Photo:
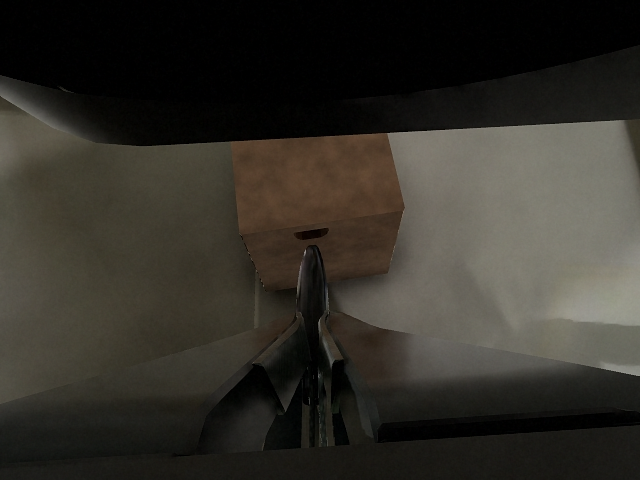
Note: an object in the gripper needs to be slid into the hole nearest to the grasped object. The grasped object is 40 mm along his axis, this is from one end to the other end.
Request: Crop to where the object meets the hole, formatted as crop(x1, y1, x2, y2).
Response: crop(220, 200, 430, 410)
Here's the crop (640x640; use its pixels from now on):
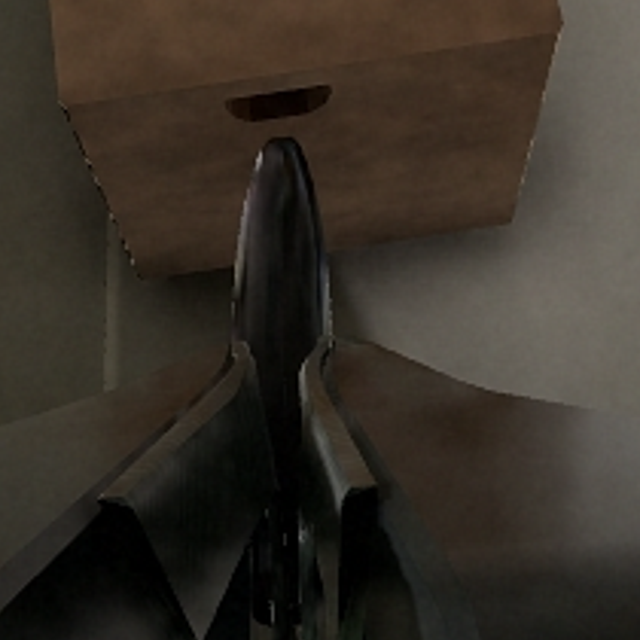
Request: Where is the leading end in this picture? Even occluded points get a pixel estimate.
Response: (283, 150)
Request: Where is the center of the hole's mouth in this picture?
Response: (279, 105)
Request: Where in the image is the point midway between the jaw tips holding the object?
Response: (281, 429)
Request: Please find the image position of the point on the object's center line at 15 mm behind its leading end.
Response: (282, 309)
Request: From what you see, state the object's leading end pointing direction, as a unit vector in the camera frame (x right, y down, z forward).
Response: [-0.01, -0.79, 0.61]
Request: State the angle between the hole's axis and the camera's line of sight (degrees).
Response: 66
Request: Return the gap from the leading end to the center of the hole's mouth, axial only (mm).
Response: 2.7
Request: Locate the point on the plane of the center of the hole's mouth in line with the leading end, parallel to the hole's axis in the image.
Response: (278, 121)
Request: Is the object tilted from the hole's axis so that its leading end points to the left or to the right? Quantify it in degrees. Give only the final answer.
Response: 7 deg right
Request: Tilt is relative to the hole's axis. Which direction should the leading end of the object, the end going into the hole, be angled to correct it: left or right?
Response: left
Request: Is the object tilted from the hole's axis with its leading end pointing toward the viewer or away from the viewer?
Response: away
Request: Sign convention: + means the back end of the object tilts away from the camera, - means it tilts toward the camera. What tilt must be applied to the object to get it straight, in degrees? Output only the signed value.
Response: +15
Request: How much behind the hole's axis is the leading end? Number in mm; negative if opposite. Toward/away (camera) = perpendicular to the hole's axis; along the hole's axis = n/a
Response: 3.2
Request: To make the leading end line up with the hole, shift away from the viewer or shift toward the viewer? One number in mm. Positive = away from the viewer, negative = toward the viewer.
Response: -3.2
